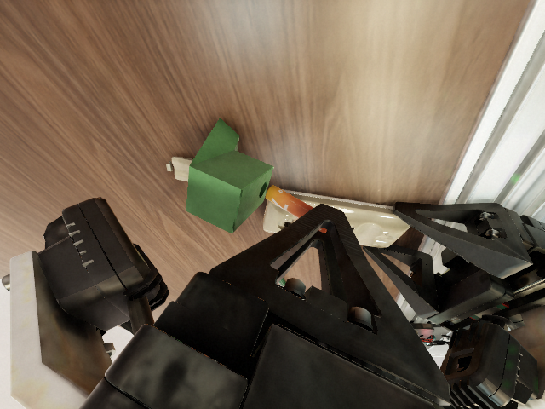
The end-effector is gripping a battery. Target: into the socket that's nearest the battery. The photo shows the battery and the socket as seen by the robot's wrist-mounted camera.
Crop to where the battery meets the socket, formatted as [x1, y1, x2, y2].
[230, 170, 330, 270]
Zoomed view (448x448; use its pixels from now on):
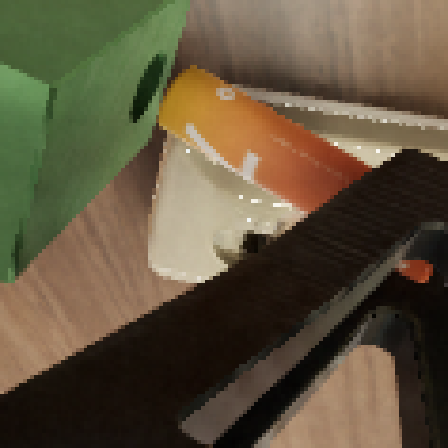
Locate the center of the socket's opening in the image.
(148, 86)
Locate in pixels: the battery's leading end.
(176, 95)
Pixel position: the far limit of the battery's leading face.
(186, 100)
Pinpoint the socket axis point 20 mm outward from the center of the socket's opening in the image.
(277, 143)
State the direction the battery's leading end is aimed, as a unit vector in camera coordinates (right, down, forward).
[-0.82, -0.49, 0.29]
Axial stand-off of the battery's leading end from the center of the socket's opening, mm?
3.6 mm
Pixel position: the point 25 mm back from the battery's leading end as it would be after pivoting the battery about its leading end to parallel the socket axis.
(336, 166)
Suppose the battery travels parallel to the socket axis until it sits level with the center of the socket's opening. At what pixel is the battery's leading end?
(154, 85)
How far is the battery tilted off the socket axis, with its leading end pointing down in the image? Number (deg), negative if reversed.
-6
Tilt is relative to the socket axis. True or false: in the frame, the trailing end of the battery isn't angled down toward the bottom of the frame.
False
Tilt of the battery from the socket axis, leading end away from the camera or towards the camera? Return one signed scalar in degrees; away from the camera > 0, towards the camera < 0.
7
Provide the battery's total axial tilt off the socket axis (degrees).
9°
